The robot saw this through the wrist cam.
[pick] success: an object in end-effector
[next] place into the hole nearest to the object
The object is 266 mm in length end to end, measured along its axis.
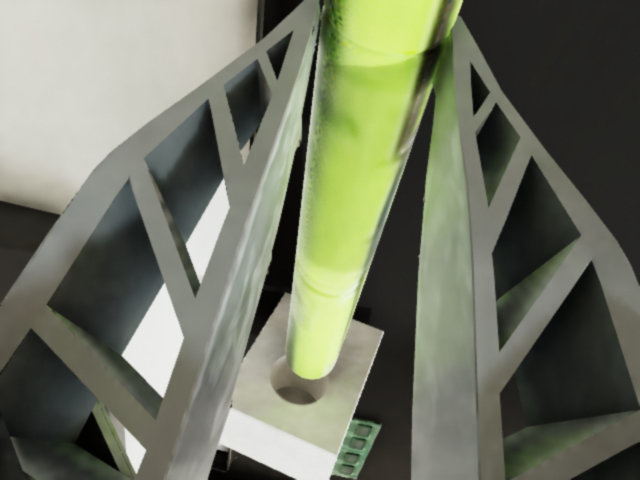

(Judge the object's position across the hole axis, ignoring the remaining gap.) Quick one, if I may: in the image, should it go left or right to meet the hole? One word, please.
left

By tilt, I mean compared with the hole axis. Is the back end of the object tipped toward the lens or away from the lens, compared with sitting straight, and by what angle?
Toward the lens, 15.3°

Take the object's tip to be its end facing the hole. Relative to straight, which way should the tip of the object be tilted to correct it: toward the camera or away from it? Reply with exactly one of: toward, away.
toward

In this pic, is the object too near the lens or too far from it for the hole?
Too far
